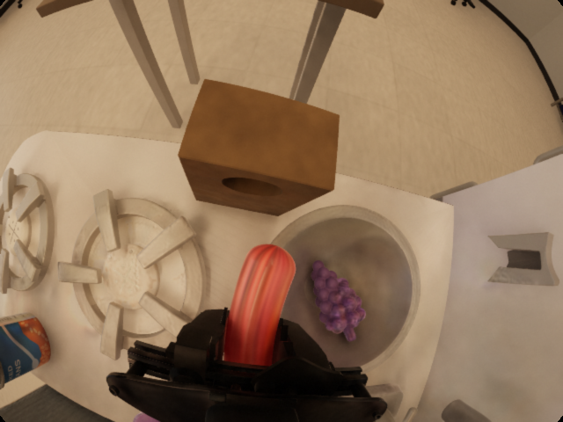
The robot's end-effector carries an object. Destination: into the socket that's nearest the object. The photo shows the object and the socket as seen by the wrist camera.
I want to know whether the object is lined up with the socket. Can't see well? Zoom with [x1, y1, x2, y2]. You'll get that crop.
[70, 80, 370, 380]
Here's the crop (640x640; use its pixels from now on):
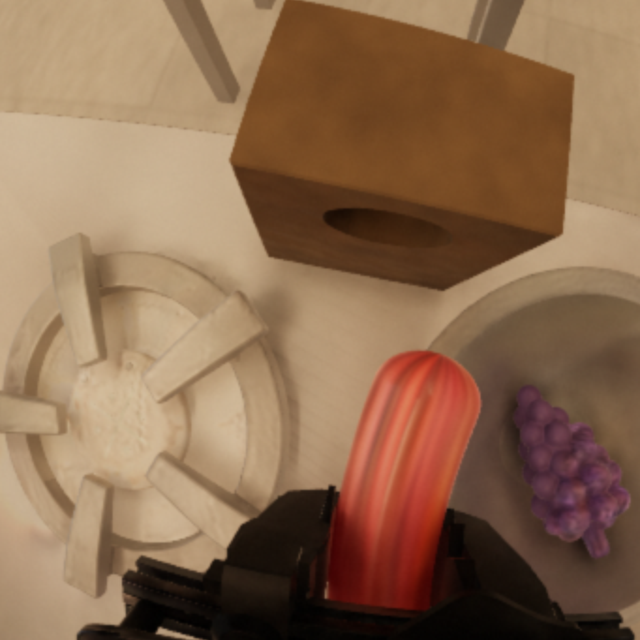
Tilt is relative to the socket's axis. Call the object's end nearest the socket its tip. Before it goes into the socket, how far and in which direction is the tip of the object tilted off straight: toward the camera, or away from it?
4.7° toward the camera
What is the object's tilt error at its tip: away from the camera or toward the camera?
The tip is off by 4.7° toward the camera.
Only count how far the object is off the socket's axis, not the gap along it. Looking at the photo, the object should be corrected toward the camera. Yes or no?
Yes
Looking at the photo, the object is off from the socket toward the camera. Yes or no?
No
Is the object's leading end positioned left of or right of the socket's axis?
Right
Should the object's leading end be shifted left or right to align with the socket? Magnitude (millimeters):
Left, 14.2 mm
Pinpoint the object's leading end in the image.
(428, 350)
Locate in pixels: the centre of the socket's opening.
(387, 229)
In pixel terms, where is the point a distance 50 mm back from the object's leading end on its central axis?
(401, 547)
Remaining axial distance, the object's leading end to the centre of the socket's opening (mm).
26.1 mm
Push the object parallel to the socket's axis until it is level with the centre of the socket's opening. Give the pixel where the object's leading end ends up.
(445, 243)
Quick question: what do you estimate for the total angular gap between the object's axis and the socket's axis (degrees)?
4.8°
